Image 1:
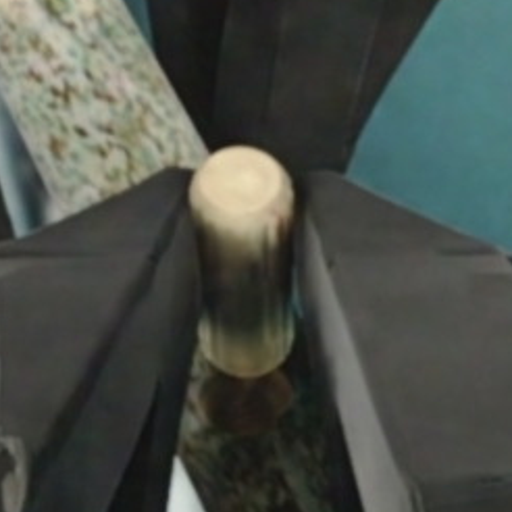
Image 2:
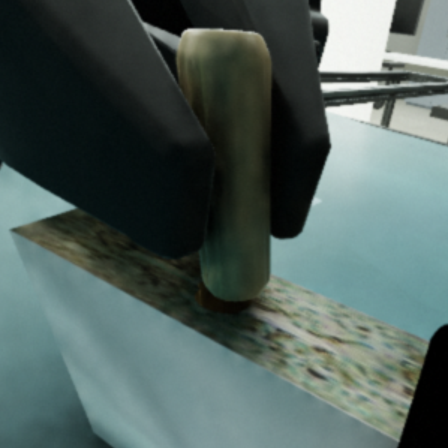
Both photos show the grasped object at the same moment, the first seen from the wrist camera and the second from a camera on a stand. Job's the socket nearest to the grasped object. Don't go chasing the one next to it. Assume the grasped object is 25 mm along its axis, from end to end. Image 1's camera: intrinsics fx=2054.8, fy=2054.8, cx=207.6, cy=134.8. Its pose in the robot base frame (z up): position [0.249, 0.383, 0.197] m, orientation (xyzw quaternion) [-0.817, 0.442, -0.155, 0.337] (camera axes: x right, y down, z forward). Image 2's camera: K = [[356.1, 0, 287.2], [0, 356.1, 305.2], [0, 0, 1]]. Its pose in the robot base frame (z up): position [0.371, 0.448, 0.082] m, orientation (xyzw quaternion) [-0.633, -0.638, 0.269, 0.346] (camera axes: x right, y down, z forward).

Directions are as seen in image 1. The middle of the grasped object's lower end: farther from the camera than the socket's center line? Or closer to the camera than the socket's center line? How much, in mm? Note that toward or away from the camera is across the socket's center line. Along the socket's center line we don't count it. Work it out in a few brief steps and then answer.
Image 1: bottom at (246, 347), socket at (247, 395)
Image 2: bottom at (237, 289), socket at (225, 293)
Let g be the gap along the axis, d the offset away from image 1's camera, and s the offset to the right in image 1
s ≈ 0.1 mm
In image 1 it looks 4.1 mm out along the axis: 0.59 g + 0.81 d = 4.1
In image 2 it looks 0.5 mm out along the axis: 0.8 g - 0.52 d - 0.3 s = 0.5
Solving: g = 2.7 mm, d = 3.1 mm
Answer: 3.1 mm farther
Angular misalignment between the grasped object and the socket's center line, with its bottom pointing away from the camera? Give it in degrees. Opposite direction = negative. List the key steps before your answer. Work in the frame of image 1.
Bottom at (246, 347)
20 mm back along its center line: (241, 212)
If it were straight, that would be at (238, 192)
The difference has a component of 19.2 px closer to the camera
At about 9.54 px/mm, that's 19.2 / 9.54 = 2.0 mm
Its top leans asin(2.0 / 20) = 6° that way, so its bottom points farther from the camera
Answer: 6
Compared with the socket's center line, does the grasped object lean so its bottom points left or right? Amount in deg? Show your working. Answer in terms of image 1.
Bottom at (246, 347)
20 mm back along its center line: (241, 212)
If it were straight, that would be at (238, 192)
The difference has a component of 2.4 px right
At about 12.74 px/mm, that's 2.4 / 12.74 = 0.2 mm
Its top leans asin(0.2 / 20) = 1° that way, so its bottom points left
Answer: 1° left
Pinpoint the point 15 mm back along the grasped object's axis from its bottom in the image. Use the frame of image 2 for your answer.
(230, 157)
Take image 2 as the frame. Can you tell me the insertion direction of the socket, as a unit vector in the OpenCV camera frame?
[-0.10, 0.78, 0.62]
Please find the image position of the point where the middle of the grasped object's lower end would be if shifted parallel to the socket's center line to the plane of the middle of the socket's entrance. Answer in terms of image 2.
(237, 306)
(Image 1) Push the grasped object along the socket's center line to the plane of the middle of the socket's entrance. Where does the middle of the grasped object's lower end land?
(247, 366)
